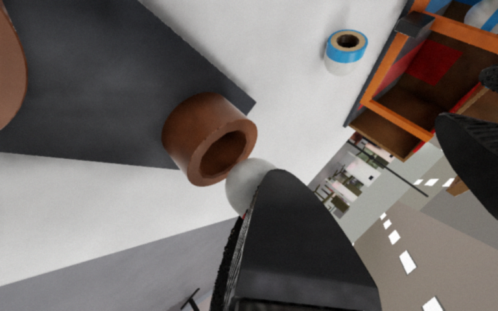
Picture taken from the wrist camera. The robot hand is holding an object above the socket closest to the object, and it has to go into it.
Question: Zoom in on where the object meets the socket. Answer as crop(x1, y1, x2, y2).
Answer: crop(170, 110, 270, 210)
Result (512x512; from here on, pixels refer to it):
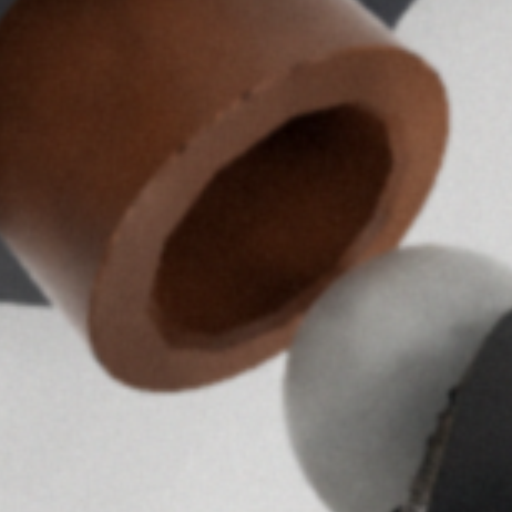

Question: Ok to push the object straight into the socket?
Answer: No. Tilt the object's back end 10 deg nearer to the camera, pivoting on its leading end. Then push it straight in.

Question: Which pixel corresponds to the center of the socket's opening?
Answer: [287, 233]

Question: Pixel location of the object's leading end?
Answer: [331, 291]

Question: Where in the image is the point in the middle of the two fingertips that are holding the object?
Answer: [482, 355]

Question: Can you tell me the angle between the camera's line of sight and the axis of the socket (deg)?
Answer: 60 deg

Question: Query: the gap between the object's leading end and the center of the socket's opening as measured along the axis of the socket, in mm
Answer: 8 mm

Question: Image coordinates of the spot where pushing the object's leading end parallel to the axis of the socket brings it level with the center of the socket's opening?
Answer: [281, 238]
